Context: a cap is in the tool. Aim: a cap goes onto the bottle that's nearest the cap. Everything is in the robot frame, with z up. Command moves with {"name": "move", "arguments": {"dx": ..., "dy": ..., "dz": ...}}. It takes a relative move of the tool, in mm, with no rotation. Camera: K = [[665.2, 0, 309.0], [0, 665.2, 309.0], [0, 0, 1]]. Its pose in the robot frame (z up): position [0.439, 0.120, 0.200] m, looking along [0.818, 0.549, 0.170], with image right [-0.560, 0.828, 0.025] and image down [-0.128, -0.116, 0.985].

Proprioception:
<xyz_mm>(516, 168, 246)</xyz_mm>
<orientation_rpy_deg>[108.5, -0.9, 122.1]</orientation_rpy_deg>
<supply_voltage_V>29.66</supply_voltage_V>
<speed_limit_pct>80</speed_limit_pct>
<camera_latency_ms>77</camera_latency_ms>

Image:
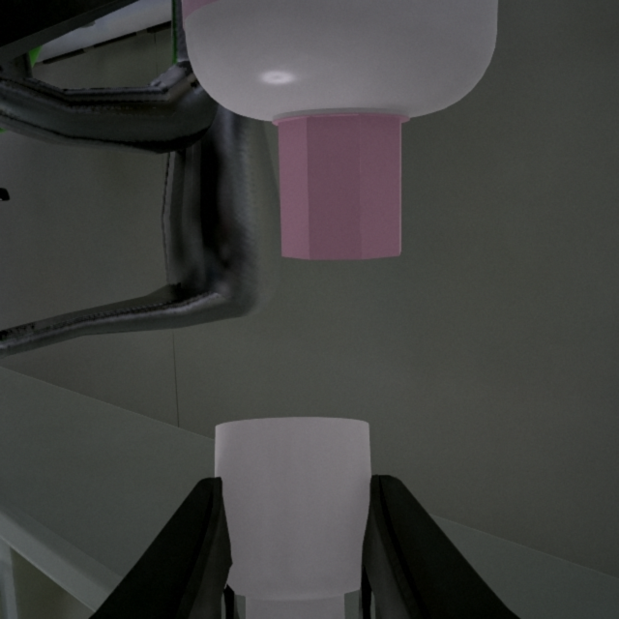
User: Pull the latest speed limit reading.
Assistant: 80%

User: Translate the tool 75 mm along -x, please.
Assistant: {"name": "move", "arguments": {"dx": -75, "dy": 0, "dz": 0}}
